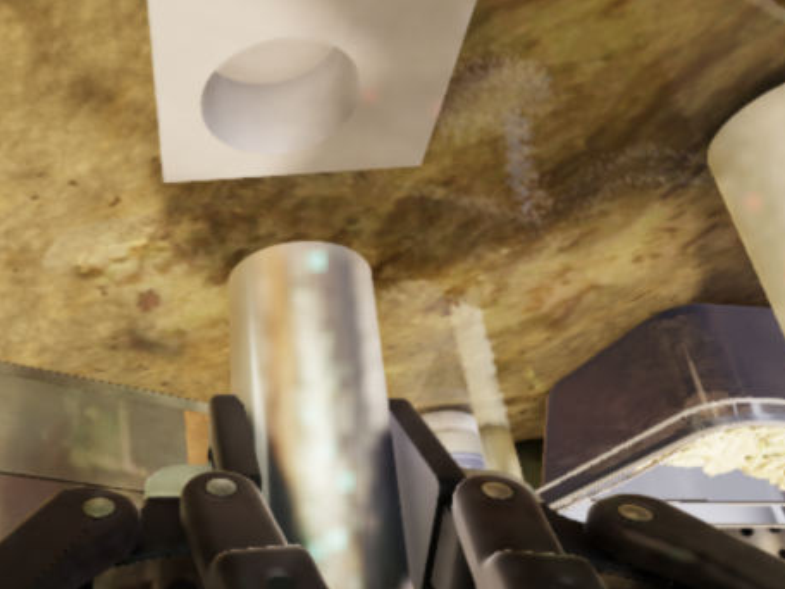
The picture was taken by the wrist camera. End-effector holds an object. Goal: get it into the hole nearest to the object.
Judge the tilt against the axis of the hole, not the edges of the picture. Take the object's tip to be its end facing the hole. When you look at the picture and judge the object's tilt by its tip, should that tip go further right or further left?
The tip should go further left.
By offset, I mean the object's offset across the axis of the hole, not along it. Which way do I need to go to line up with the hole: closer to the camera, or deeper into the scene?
Closer to the camera.
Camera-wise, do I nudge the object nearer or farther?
nearer
